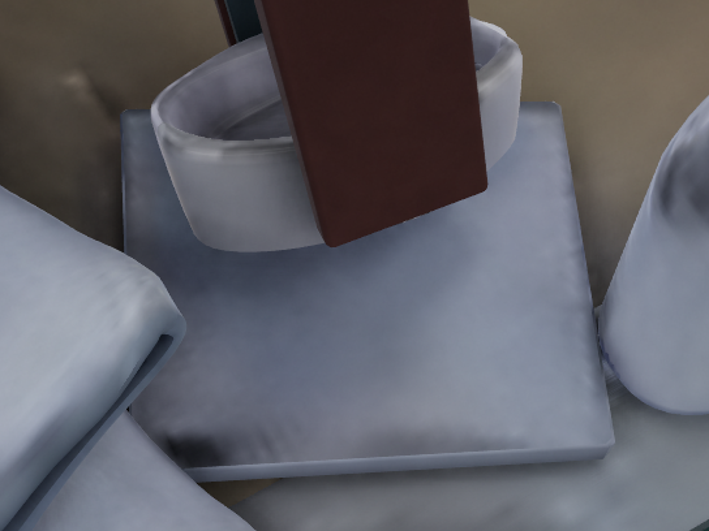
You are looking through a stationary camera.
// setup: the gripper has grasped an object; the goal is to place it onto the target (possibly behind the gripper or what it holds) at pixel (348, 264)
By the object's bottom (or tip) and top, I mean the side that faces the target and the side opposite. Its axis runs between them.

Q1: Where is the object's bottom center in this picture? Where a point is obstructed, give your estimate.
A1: [347, 162]
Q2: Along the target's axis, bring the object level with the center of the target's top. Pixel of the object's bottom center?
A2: [348, 240]
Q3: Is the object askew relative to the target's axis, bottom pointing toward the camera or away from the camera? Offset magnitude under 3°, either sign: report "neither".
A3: toward
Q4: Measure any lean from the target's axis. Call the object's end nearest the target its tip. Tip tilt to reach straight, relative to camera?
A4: 11° away from the camera.
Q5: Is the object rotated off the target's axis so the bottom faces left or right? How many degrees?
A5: right, 5°
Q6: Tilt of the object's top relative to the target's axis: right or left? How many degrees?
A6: left, 5°
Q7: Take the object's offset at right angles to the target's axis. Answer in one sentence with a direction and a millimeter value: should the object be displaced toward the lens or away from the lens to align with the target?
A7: It should be displaced 4 mm toward the lens.
